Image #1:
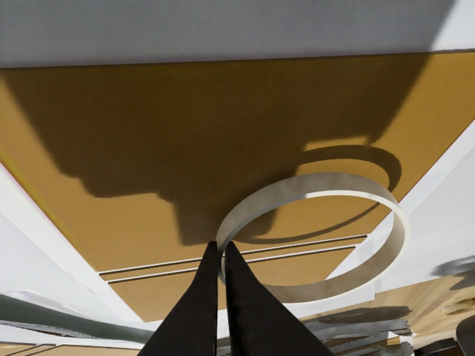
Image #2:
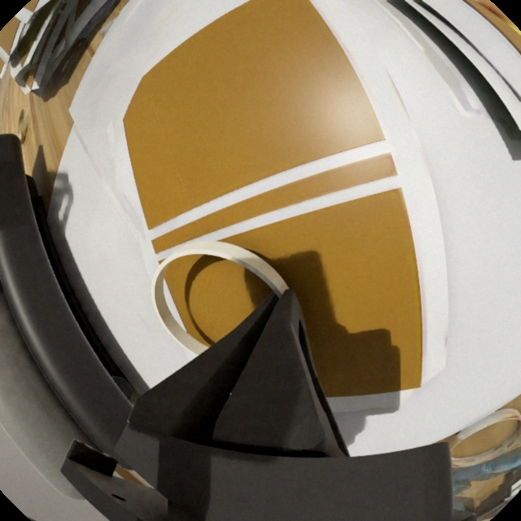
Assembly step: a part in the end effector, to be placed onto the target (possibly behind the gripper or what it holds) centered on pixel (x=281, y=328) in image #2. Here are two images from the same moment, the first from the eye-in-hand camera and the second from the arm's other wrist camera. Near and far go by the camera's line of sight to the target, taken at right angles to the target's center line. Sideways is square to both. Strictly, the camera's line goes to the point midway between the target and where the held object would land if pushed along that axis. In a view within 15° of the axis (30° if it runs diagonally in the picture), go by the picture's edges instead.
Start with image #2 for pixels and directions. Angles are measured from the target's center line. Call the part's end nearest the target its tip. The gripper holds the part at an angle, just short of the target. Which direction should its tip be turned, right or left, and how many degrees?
Right, 13 degrees
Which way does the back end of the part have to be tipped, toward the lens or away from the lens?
Toward the lens
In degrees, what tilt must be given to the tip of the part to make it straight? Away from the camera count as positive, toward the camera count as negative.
+3°
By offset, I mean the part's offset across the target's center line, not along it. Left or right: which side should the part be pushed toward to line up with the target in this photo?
right
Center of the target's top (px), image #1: (253, 193)
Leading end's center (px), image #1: (306, 241)
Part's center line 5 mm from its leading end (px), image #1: (309, 250)
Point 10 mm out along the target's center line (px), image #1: (258, 215)
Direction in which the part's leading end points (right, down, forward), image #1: [-0.08, -0.66, 0.75]
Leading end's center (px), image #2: (222, 309)
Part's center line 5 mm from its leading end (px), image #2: (219, 315)
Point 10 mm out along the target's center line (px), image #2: (275, 338)
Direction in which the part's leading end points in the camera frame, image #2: [0.24, -0.45, 0.86]
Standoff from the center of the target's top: 13.5 mm
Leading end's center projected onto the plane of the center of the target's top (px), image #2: (234, 299)
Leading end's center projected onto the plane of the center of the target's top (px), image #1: (297, 215)
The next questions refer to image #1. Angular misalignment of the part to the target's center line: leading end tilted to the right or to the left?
Right
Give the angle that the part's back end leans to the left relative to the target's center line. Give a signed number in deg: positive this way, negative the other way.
2
